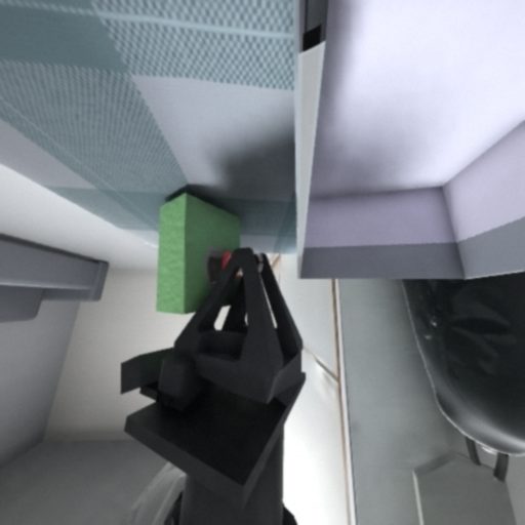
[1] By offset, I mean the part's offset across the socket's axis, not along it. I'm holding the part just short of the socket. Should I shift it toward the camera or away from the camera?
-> I should shift it toward the camera.
